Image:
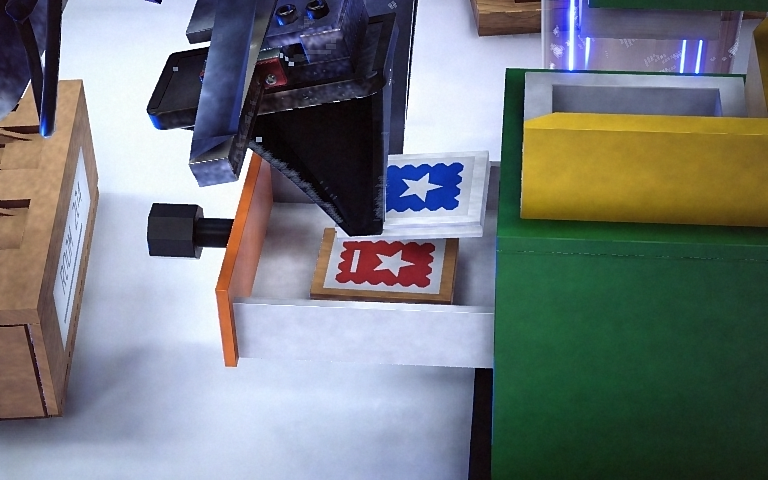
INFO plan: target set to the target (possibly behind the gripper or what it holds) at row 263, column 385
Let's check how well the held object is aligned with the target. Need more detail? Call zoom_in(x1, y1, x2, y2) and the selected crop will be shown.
zoom_in(250, 80, 570, 400)
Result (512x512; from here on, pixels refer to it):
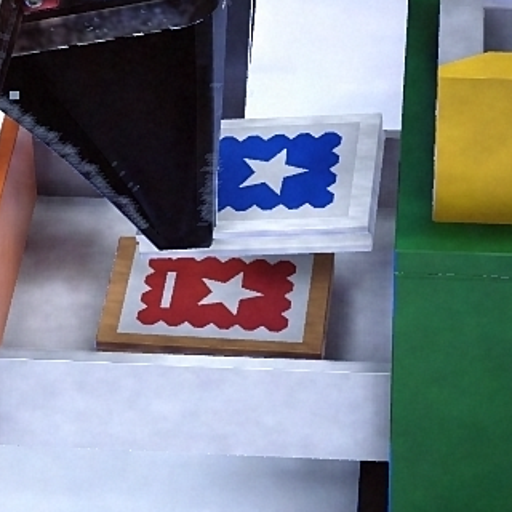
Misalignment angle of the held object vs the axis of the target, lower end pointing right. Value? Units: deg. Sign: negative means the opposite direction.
8
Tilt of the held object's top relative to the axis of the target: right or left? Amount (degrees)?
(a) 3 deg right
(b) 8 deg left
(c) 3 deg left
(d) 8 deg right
b
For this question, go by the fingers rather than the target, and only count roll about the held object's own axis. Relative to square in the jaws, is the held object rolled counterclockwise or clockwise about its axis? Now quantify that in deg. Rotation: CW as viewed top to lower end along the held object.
1 deg clockwise
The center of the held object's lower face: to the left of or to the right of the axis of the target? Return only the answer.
right
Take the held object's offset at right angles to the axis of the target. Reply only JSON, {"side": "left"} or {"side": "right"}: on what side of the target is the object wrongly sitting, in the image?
{"side": "right"}
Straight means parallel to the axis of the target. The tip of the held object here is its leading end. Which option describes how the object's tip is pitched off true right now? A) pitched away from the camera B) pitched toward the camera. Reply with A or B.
A
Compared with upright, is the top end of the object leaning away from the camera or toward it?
toward
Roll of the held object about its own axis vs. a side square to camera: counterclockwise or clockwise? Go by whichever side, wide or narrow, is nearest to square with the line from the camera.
clockwise
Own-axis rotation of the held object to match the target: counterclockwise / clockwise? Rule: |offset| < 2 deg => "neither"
neither
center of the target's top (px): (217, 293)
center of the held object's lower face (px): (265, 197)
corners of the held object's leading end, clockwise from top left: (165, 146), (385, 136), (372, 251), (140, 259)
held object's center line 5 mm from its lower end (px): (261, 176)
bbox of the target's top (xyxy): [93, 234, 336, 355]
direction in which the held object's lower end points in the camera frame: [0.16, 0.74, 0.66]
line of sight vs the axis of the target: 51 deg
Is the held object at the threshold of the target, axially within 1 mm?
no
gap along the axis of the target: 2.21 cm
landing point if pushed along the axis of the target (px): (266, 292)
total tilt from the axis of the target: 8 deg
